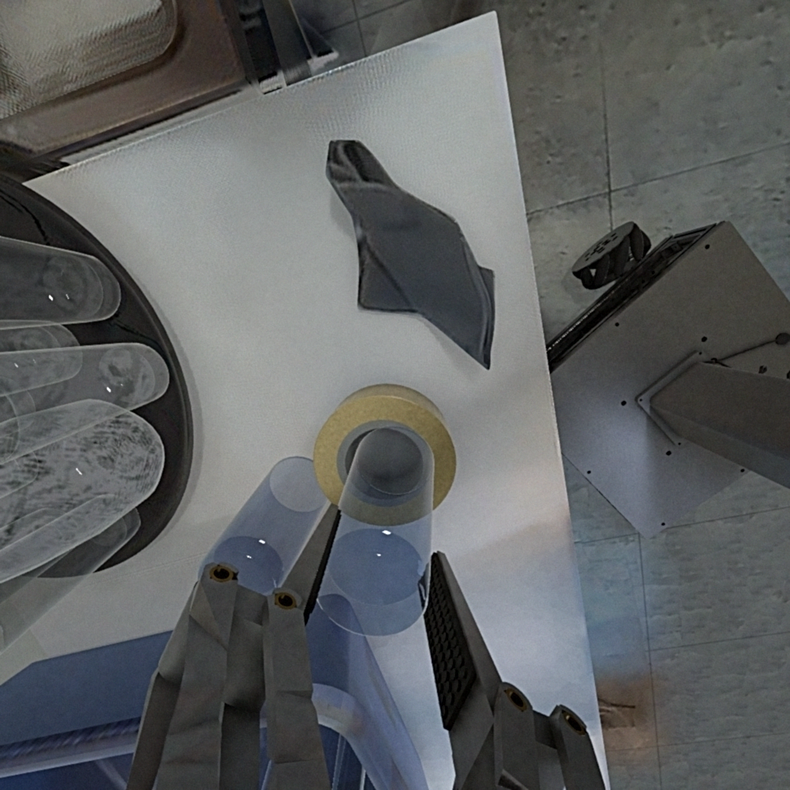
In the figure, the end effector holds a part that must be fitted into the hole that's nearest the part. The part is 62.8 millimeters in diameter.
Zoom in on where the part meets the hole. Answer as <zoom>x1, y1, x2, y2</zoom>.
<zoom>220, 390, 530, 700</zoom>
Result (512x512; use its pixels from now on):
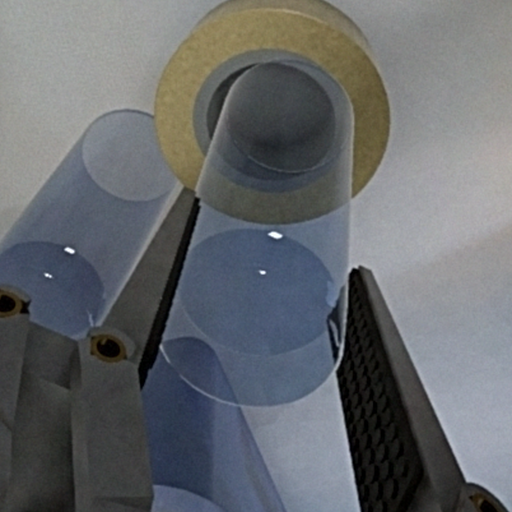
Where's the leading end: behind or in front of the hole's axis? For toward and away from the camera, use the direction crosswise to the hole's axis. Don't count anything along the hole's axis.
in front
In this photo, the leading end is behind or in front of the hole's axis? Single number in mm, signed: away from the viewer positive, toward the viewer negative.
-6.6
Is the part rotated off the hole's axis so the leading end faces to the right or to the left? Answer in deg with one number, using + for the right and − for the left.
2
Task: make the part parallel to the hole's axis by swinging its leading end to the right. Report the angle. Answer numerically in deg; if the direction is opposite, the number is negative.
-2
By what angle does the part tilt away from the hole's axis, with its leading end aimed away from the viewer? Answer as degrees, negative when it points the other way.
-4
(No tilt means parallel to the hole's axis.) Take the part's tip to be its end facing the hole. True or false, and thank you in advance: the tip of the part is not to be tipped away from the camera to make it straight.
False
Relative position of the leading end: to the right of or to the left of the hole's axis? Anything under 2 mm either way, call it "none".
right
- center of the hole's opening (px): (270, 123)
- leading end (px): (288, 117)
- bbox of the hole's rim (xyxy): [206, 62, 335, 180]
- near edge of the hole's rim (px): (279, 63)
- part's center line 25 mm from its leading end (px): (283, 146)
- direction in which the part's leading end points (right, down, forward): [0.09, -0.32, 0.94]
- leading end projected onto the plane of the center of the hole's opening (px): (289, 113)
